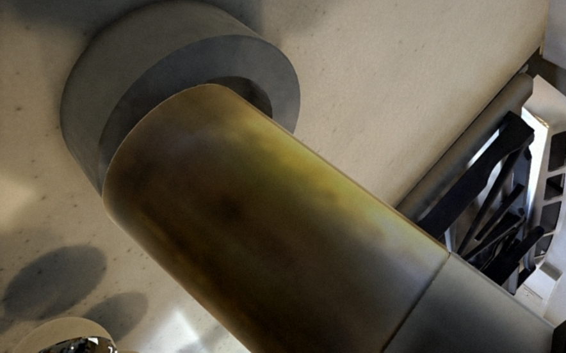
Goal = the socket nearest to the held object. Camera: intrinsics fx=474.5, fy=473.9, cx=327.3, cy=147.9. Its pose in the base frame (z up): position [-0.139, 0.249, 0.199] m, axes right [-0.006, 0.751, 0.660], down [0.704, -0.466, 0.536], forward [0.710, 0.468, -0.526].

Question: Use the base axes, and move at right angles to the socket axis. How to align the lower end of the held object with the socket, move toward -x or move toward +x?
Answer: +x
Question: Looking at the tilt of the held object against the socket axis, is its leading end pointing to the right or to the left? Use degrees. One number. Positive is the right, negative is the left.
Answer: -6
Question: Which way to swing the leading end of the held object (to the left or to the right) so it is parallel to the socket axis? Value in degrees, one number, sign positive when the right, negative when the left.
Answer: 6
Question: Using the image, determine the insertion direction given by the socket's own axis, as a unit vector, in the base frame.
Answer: [0.00, 0.00, -1.00]
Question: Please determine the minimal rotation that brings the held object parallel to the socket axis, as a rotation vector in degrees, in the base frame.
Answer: [11, -10, 0]
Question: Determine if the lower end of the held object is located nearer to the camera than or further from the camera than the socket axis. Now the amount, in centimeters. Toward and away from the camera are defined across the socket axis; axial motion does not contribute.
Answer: 2.38 cm nearer
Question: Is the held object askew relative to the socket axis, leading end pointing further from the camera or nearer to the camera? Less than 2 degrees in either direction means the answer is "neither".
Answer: nearer
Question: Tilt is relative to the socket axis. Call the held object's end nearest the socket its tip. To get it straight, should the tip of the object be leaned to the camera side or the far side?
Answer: Lean it 13° to the far side.
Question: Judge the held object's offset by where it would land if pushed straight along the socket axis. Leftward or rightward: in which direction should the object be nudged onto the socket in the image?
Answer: Rightward
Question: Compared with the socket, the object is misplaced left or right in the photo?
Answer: Left
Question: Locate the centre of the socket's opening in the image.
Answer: [213, 141]
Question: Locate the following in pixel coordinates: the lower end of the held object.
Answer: [176, 155]
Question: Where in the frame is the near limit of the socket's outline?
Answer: [175, 98]
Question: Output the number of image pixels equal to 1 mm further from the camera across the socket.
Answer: 1.7
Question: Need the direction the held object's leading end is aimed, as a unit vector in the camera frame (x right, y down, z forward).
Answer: [-0.77, -0.56, 0.30]
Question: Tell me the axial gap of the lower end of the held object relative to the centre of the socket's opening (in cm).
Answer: 1.52
